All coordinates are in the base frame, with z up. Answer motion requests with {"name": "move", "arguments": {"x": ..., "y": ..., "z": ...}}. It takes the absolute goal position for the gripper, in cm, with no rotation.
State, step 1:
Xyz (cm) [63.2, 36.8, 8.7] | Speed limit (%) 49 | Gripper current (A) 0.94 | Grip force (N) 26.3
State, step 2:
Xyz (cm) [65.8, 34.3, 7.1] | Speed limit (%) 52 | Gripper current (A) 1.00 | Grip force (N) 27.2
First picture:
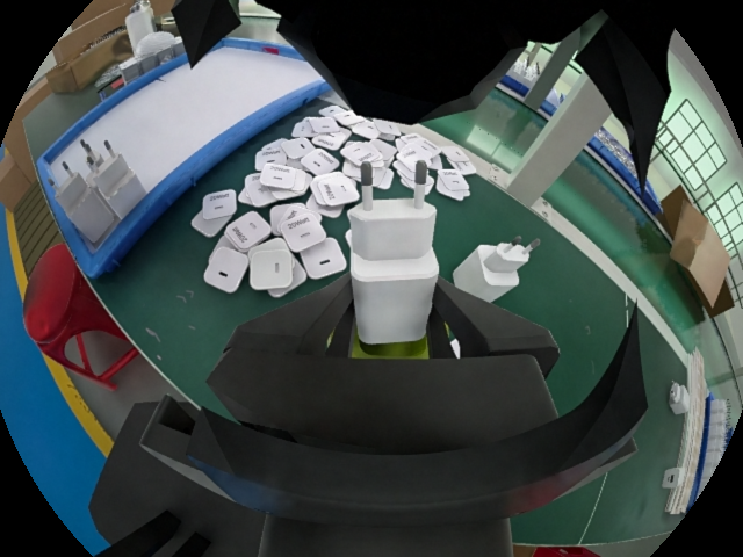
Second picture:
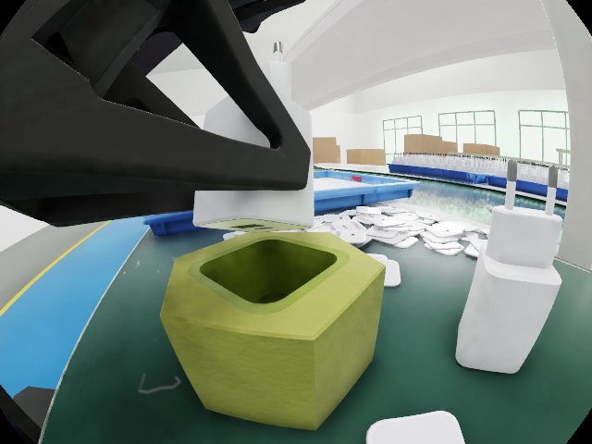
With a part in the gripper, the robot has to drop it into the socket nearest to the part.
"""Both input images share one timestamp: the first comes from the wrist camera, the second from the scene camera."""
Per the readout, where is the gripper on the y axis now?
34.3 cm
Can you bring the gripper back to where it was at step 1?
{"name": "move", "arguments": {"x": 63.2, "y": 36.8, "z": 8.7}}
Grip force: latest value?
27.2 N
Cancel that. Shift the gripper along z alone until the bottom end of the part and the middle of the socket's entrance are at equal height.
{"name": "move", "arguments": {"x": 65.8, "y": 34.3, "z": 5.9}}
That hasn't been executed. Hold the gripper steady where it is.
{"name": "move", "arguments": {"x": 65.8, "y": 34.3, "z": 7.1}}
